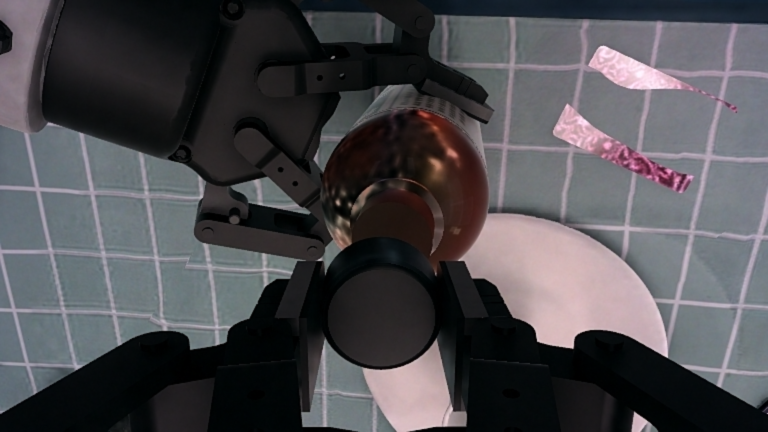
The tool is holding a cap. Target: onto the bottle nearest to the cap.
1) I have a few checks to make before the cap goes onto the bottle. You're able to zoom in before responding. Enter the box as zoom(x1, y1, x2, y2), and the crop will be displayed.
zoom(240, 110, 490, 360)
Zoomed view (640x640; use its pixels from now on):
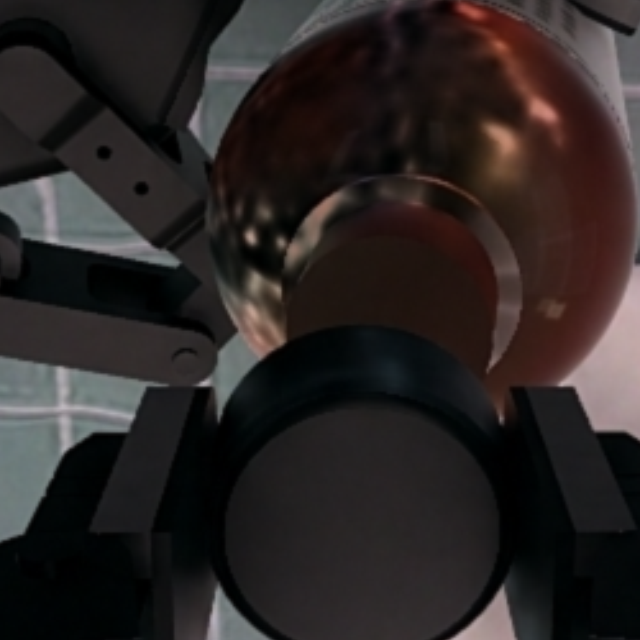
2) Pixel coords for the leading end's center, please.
(359, 460)
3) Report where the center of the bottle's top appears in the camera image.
(388, 335)
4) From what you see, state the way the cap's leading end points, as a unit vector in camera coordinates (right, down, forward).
[-0.02, -0.31, 0.95]
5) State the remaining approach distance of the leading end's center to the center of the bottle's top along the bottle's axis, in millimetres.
25.0 mm
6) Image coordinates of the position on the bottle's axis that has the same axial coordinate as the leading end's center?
(363, 425)
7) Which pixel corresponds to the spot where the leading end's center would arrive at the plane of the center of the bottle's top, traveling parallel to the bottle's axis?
(385, 366)
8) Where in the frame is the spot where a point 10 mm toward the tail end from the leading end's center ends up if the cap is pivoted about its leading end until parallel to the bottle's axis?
(346, 506)
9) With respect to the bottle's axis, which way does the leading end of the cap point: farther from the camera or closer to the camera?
Farther
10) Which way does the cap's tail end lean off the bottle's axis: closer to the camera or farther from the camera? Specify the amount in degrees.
3.4° closer
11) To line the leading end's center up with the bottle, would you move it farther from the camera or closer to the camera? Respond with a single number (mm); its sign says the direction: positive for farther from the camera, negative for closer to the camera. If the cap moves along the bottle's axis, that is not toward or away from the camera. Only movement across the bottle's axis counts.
-4.0
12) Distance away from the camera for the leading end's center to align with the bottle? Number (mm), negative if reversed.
-4.0
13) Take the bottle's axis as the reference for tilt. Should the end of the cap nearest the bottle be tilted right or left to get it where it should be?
right
